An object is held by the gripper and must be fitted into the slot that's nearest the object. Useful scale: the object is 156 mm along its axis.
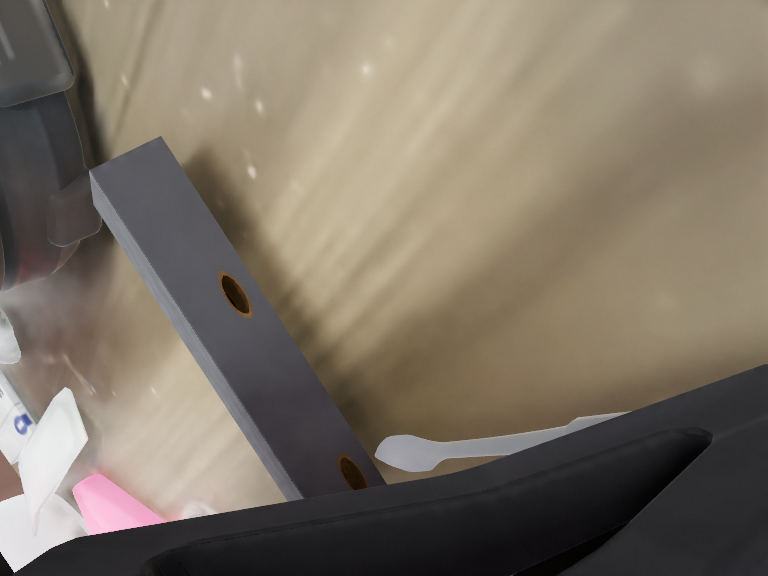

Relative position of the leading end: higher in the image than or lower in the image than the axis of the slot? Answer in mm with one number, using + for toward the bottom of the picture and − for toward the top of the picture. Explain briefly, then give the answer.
Leading end at [375, 456], slot at [353, 476]
Gap along the axis ≈ 22.9 mm
Pushed straight in, it lands at [340, 452]
Its miss has a component of 21.6 px toward the top of the picture
Scale that way ≈ 4.86 px/mm
Offset = 21.6 / 4.86 = 4.4 mm
Answer: -4.4
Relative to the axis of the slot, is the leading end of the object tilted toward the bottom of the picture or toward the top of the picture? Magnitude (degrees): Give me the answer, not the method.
6° down
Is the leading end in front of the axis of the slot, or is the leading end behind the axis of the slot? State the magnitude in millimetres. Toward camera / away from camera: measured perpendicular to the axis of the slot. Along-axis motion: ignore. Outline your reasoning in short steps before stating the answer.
Leading end at [375, 456], slot at [353, 476]
Gap along the axis ≈ 22.9 mm
Pushed straight in, it lands at [340, 452]
Its miss has a component of 16.5 px toward the viewer
Scale that way ≈ 4.51 px/mm
Offset = 16.5 / 4.51 = 3.7 mm
Answer: 3.7 mm in front
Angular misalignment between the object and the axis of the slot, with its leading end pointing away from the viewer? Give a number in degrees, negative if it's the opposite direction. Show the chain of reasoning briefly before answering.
Leading end at [375, 456]
30 mm back along its center line: [480, 446]
If it were straight, that would be at [442, 462]
The difference has a component of 38.6 px away from the viewer
At about 6.21 px/mm, that's 38.6 / 6.21 = 6.2 mm
Its back end leans asin(6.2 / 30) = 12° that way, so its leading end points toward the viewer
Answer: -12
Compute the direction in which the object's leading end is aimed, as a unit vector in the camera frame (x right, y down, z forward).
[-0.53, 0.24, 0.81]
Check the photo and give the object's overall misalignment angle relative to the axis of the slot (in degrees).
13
